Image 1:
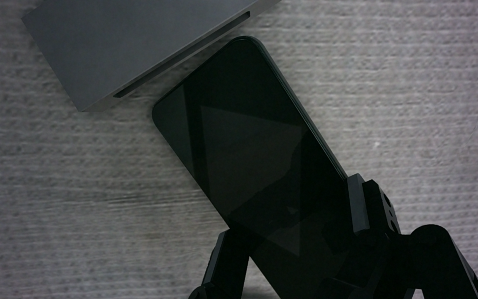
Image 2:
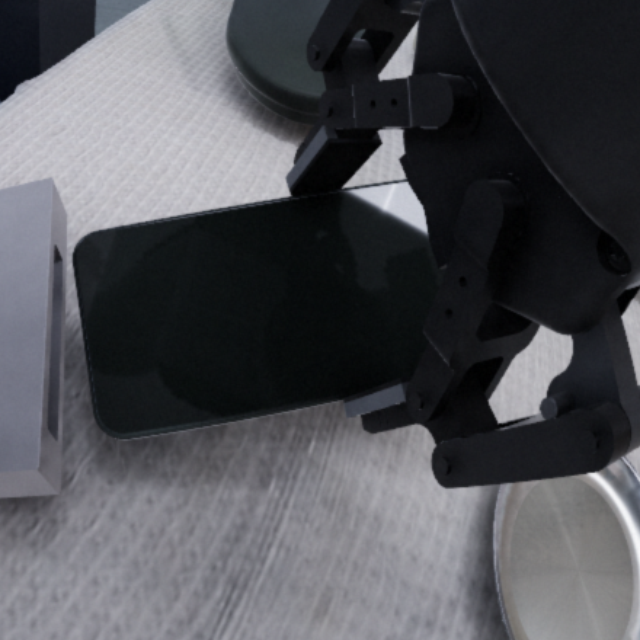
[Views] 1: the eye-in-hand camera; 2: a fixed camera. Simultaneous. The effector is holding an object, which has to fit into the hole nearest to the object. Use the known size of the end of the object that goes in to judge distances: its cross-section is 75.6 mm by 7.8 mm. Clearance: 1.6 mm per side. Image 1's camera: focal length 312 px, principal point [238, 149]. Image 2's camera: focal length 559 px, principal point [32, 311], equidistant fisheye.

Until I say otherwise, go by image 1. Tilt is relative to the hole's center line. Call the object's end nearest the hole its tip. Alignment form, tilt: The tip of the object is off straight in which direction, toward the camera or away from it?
The tip is off straight by 4° toward the camera.

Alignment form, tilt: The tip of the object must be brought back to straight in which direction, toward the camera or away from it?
The tip must be brought back 4° away from the camera.

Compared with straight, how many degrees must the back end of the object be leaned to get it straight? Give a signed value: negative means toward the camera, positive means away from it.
-4°

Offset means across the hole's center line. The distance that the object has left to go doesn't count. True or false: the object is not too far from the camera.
False

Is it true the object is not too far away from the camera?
No

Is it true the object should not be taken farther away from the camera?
Yes

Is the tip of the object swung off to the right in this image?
No.

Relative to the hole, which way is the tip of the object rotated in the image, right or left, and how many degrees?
Left, 5 degrees

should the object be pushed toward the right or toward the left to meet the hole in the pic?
toward the left
